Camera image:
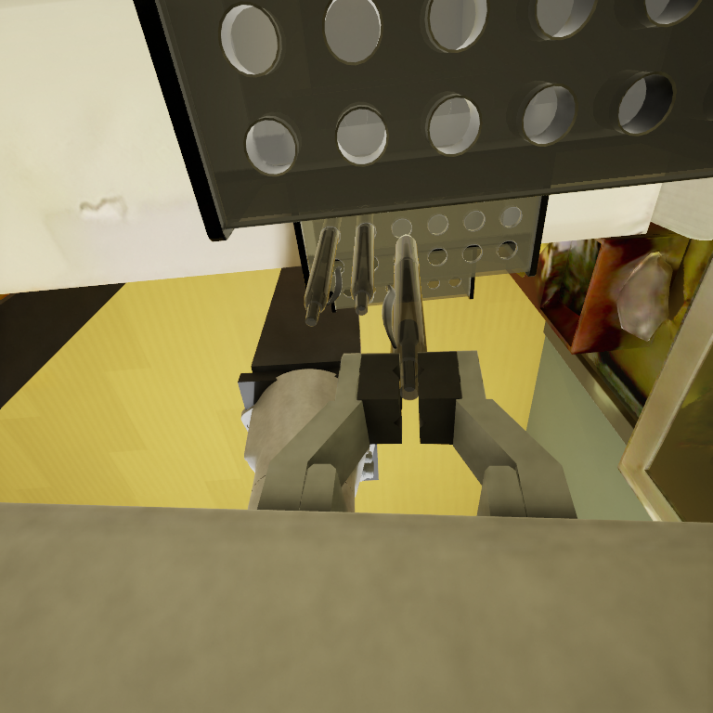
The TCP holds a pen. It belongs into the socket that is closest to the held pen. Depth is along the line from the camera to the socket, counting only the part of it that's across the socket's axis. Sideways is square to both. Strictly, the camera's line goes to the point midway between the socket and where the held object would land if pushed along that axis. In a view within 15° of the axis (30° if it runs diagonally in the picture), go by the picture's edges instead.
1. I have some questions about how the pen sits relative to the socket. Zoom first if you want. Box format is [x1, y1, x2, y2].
[350, 190, 450, 290]
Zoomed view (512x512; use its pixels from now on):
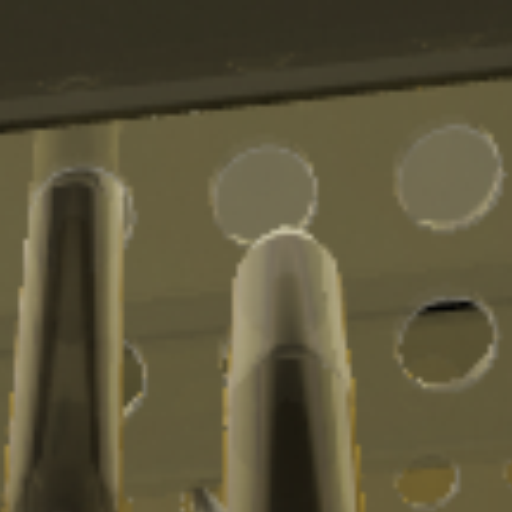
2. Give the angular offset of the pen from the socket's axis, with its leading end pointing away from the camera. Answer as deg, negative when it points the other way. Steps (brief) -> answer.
Leading end at (285, 243)
50 mm back along its center line: (289, 400)
If it were straight, that would be at (355, 444)
The difference has a component of 62.6 px towards the camera
At about 10.85 px/mm, that's 62.6 / 10.85 = 5.8 mm
Its back end leans asin(5.8 / 50) = 7° that way, so its leading end points away from the camera
=> 7
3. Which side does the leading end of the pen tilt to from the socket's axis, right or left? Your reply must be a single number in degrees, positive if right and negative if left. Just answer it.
5
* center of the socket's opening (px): (265, 199)
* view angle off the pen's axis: 15°
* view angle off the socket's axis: 19°
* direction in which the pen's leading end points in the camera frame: [0.10, -0.51, 0.86]
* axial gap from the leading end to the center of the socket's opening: 16.4 mm
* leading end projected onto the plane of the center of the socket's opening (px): (268, 192)
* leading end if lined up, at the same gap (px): (283, 251)
